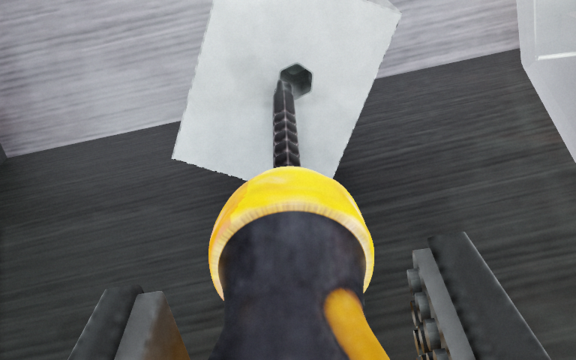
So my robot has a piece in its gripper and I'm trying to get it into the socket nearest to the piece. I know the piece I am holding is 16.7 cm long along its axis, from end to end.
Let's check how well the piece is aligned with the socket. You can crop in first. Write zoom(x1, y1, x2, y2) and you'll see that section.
zoom(200, 0, 370, 170)
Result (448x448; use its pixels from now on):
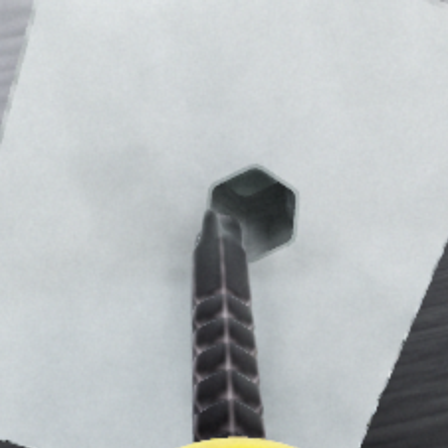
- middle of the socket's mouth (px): [252, 214]
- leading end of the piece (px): [216, 217]
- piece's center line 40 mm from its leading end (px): [226, 391]
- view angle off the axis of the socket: 17°
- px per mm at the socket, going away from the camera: 7.9
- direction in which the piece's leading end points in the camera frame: [-0.03, -0.52, 0.86]
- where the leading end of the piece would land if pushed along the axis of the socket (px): [216, 162]
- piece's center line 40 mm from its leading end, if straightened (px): [217, 361]
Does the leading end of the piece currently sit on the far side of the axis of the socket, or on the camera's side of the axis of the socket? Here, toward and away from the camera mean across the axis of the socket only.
camera's side
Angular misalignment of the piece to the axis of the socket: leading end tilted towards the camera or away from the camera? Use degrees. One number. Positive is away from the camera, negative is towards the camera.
-4
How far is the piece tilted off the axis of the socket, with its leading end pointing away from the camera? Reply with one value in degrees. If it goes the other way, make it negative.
-4
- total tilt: 4°
